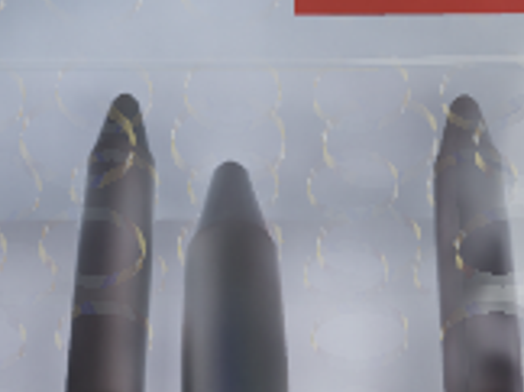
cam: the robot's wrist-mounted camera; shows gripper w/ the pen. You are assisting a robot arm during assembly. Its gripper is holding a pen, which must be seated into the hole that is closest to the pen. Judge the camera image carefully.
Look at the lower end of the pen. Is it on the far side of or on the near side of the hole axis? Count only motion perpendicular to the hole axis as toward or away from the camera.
near side
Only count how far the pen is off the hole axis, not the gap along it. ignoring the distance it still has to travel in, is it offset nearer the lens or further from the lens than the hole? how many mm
nearer the lens, 1.7 mm
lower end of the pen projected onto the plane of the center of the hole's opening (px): x=230, y=136
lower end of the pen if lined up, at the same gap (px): x=228, y=179
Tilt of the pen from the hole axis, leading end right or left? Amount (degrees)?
1.2 degrees left
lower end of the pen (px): x=230, y=168
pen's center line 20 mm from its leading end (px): x=233, y=305
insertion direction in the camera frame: [0.00, -0.84, 0.54]
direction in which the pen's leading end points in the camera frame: [-0.02, -0.84, 0.54]
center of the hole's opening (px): x=228, y=147
